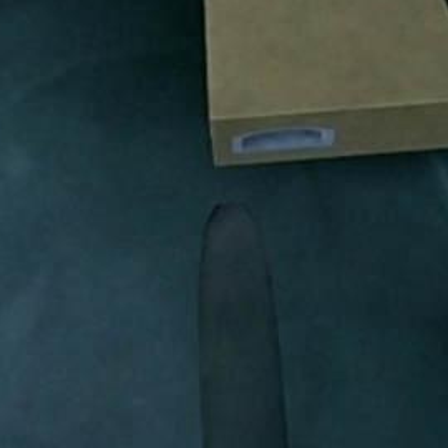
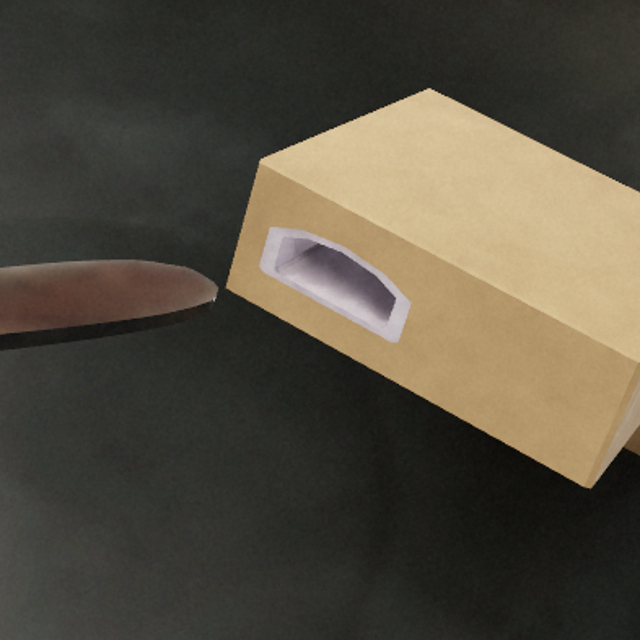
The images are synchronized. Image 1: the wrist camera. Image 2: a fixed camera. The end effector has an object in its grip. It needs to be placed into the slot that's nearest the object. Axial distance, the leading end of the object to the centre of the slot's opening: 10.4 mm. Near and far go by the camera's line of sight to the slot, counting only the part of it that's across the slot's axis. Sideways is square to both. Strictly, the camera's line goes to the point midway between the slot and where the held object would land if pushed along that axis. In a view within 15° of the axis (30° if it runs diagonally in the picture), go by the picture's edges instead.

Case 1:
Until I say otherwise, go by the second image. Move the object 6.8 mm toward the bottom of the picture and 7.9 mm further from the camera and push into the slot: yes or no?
No. That move goes the wrong way. Tilt the object's tail end 11° toward the bottom of the picture and 14° further from the camera, pivoting on its leading end. Shift the object 6.8 mm toward the bottom of the picture and 7.9 mm nearer to the camera. Then push it straight in.
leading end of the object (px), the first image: (230, 206)
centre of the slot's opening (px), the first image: (283, 138)
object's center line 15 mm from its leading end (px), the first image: (235, 291)
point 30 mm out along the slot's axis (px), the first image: (310, 332)
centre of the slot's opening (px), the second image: (335, 277)
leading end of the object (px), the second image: (197, 281)
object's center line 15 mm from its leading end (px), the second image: (115, 290)
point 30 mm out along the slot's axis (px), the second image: (162, 383)
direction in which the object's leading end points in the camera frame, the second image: [0.24, -0.02, 0.97]
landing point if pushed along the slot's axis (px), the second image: (254, 252)
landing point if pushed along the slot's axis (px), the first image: (226, 149)
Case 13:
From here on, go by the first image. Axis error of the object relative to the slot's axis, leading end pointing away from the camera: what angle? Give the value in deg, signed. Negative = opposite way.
+18
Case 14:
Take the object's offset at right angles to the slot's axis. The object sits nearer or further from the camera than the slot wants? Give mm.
Further, 1.7 mm.
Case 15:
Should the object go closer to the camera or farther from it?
Closer
